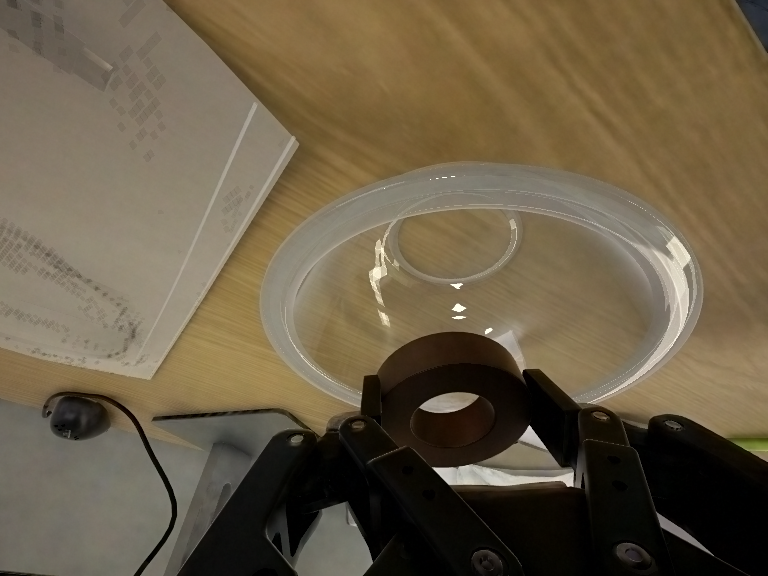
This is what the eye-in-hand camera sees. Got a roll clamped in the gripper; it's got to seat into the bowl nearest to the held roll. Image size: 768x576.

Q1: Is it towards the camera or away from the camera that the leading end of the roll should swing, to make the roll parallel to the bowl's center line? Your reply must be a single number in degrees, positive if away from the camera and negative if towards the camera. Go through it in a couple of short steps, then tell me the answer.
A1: If it were straight, the roll would be seen about 64° from end-on
It's seen about 49° from end-on
Its back end leans 64 - 49 = 15° towards the camera, so its leading end points away from the camera
Answer: -15
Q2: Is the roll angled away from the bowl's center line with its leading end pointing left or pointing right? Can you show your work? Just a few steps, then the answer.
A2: Leading end at (445, 386)
10 mm back along its center line: (449, 404)
If it were straight, that would be at (445, 408)
The difference has a component of 3.7 px right
At about 2.34 px/mm, that's 3.7 / 2.34 = 1.6 mm
Its back end leans asin(1.6 / 10) = 9° that way, so its leading end points left
Answer: left
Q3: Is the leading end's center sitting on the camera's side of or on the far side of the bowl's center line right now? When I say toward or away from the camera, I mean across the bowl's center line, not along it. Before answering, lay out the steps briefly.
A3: Leading end at (445, 386), bowl at (459, 351)
Gap along the axis ≈ 11.6 mm
Pushed straight in, it lands at (444, 364)
Its miss has a component of 12.5 px away from the camera
Scale that way ≈ 1.12 px/mm
Offset = 12.5 / 1.12 = 11.2 mm
Answer: far side
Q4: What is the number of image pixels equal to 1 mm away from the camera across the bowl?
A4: 1.2
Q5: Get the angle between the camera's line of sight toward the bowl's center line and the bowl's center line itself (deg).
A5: 59°
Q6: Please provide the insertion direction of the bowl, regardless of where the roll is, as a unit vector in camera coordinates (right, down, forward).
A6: [0.09, -0.75, 0.65]
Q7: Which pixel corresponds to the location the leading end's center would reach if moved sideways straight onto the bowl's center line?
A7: (460, 375)
